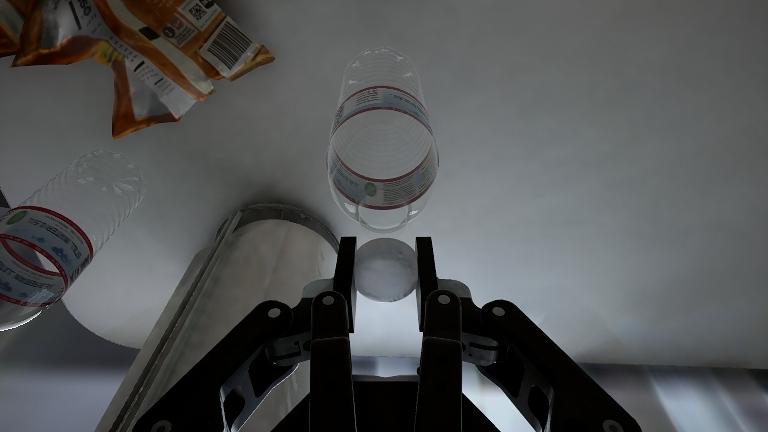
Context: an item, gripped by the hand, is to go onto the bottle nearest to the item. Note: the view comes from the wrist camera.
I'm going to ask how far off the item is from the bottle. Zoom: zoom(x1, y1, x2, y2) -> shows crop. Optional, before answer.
zoom(280, 160, 440, 320)
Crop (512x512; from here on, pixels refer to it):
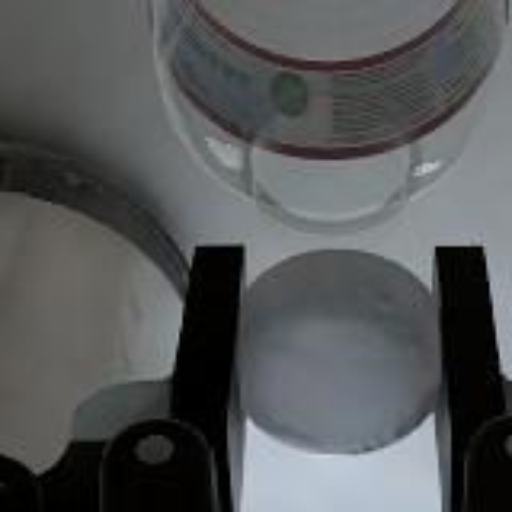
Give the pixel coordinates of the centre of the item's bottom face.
[338, 329]
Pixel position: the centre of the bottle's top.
[329, 201]
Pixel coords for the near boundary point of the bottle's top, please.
[330, 136]
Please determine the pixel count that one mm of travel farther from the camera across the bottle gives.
5.6
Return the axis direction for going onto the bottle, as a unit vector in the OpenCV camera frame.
[0.01, -0.57, 0.82]
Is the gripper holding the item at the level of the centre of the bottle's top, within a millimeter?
no
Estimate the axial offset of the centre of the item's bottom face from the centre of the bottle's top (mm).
20.2 mm
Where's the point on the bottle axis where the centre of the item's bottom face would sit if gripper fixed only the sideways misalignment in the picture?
[327, 289]
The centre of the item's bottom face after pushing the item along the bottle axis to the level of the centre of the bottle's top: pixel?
[339, 239]
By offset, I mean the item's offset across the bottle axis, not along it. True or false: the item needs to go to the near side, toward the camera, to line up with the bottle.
True
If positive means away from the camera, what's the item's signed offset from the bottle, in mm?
+6.8 mm
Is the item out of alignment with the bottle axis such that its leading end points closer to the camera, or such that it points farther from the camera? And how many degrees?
0°
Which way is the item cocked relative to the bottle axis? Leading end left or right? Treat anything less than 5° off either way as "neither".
neither
